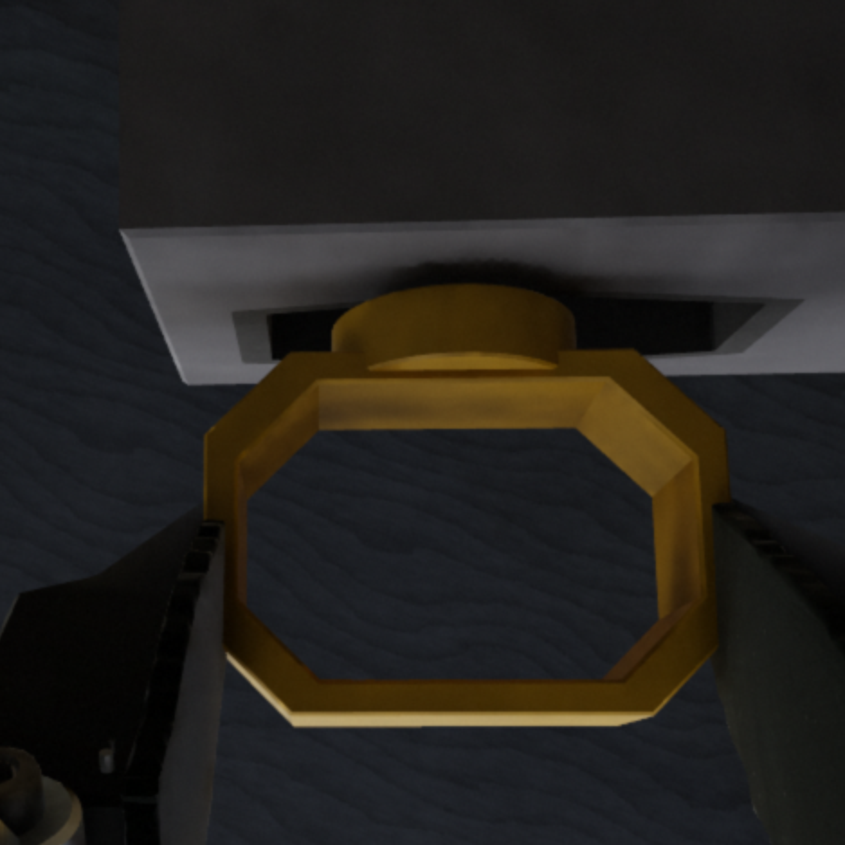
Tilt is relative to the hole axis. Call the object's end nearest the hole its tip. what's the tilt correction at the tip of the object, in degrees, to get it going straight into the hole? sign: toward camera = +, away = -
+4.2°

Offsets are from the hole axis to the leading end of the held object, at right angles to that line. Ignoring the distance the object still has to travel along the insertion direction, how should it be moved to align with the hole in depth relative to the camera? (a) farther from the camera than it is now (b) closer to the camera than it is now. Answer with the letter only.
a

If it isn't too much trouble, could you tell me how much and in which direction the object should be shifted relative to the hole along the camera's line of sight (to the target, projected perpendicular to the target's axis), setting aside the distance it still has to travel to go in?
14 mm away from the camera

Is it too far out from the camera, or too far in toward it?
Too far in toward the camera, 14 mm.

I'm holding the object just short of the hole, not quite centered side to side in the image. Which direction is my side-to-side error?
Leftward.

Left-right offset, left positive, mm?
5 mm

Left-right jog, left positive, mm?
-5 mm
